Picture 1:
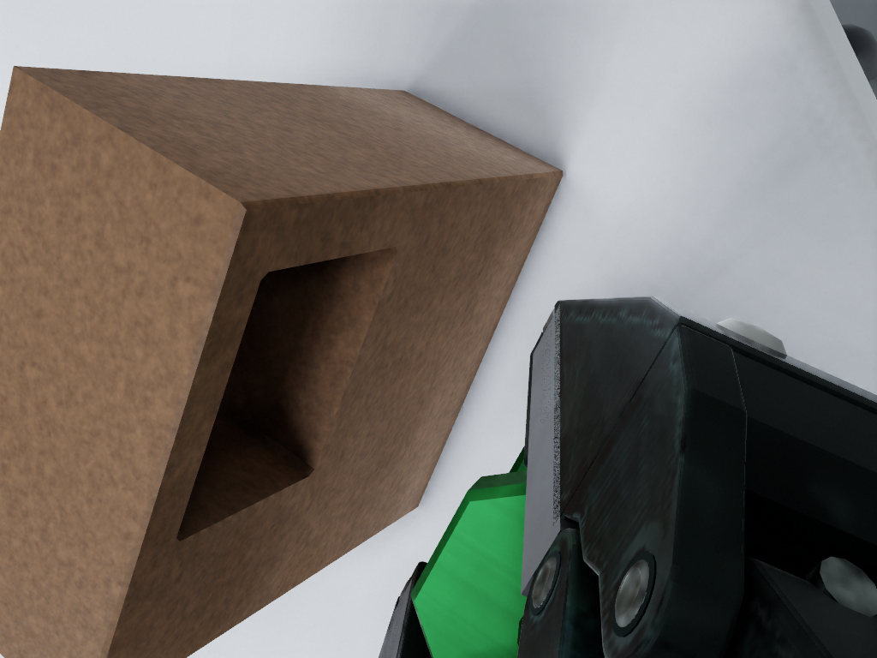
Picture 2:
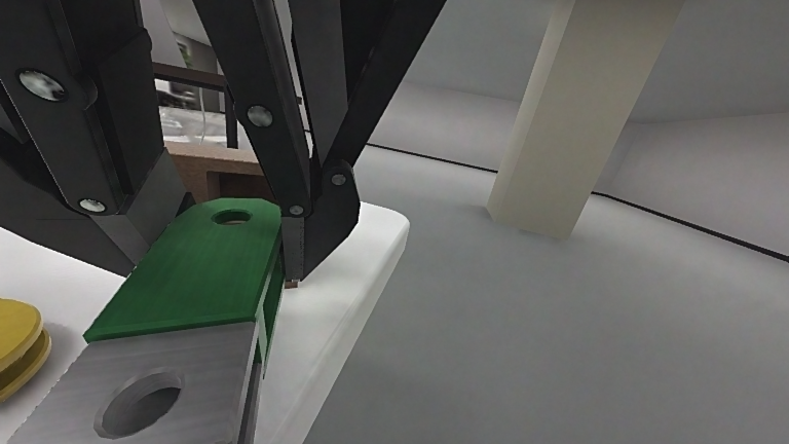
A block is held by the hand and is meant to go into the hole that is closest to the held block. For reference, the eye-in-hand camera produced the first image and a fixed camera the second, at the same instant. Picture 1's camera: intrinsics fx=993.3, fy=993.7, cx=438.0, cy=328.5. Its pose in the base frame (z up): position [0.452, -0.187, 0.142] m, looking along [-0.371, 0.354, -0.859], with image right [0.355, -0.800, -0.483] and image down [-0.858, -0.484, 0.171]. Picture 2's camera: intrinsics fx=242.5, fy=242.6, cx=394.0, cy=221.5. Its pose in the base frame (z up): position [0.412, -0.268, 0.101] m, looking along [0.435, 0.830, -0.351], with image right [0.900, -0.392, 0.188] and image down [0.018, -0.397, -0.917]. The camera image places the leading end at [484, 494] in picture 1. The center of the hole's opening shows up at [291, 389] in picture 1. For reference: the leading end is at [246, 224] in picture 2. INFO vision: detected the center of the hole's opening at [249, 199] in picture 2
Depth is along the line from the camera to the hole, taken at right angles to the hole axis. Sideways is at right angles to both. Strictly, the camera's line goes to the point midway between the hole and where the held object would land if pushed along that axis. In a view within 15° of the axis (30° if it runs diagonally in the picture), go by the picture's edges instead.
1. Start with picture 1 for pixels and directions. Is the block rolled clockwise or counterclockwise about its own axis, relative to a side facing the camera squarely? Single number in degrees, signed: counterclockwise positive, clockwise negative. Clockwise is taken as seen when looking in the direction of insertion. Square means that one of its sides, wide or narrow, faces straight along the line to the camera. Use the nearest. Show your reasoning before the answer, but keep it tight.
Across its leading end, its midline runs from [452, 551] to [519, 433]
Square to the camera, that would run from [438, 563] to [530, 427]
So it's rolled about 34° counterclockwise
So: 34
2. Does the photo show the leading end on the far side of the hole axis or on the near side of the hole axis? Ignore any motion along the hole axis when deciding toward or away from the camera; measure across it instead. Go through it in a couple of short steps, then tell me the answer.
Picture 1: leading end at [484, 494], hole at [291, 389]
Picture 2: leading end at [246, 224], hole at [249, 199]
Let g be the gap along the axis, d the offset away from picture 1's camera, and s the offset downward in picture 1
s ≈ -2.1 mm
In picture 1 it looks 22.8 mm out along the axis: 0.9 g + 0.44 d = 22.8
In picture 2 it looks 10.3 mm out along the axis: 0.34 g + 0.91 d - 0.25 s = 10.3
Solving: g = 24.6 mm, d = 1.6 mm
So: far side
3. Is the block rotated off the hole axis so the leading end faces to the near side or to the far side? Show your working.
If it were straight, the block would be seen about 77° from end-on
It's seen about 83° from end-on
Its tail end leans 83 - 77 = 6° to the far side, so its leading end points to the near side
So: near side
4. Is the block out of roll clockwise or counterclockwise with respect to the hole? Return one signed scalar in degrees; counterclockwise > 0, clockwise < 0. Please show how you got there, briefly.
Across its leading end, its midline runs from [452, 551] to [519, 433]
Matched to the hole, that would run from [450, 553] to [521, 431]
So it's rolled about 4° counterclockwise
So: 4
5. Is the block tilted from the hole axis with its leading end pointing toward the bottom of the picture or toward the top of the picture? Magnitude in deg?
up, 1 degree
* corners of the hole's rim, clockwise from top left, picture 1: [263, 272], [399, 246], [312, 474], [174, 544]
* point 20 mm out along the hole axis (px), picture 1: [435, 486]
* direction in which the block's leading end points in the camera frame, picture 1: [-0.81, -0.53, 0.24]
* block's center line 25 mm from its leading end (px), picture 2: [231, 262]
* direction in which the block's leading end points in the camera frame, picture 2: [-0.30, -0.48, 0.83]
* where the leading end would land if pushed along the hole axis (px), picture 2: [252, 204]
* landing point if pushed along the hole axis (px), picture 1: [307, 376]
